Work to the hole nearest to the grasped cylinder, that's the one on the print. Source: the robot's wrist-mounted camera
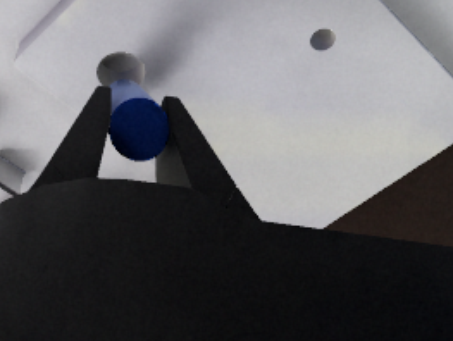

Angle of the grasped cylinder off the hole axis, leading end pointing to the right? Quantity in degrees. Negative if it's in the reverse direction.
-4
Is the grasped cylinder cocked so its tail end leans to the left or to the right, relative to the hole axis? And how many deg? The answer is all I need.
4° right
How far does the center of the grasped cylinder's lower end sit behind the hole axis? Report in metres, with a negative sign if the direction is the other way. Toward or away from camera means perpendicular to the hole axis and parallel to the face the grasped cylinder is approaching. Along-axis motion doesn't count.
0.0064
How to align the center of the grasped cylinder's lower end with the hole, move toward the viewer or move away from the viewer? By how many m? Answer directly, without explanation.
0.0064 m toward
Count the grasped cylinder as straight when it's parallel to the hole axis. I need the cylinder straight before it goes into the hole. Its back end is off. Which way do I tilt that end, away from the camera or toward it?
Away from the camera.
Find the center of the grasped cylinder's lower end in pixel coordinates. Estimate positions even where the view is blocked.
[124, 102]
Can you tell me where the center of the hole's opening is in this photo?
[120, 72]
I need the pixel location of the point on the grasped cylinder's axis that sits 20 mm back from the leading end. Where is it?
[129, 111]
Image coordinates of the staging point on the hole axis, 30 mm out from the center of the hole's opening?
[121, 127]
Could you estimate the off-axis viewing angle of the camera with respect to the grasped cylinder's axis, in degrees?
9
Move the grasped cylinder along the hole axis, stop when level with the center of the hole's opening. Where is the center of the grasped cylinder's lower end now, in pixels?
[124, 87]
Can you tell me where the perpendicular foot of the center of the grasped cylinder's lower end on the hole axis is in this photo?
[120, 86]
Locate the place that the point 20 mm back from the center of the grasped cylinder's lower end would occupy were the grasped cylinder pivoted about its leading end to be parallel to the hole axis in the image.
[125, 141]
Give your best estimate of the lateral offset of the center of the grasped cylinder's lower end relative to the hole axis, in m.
0.0065
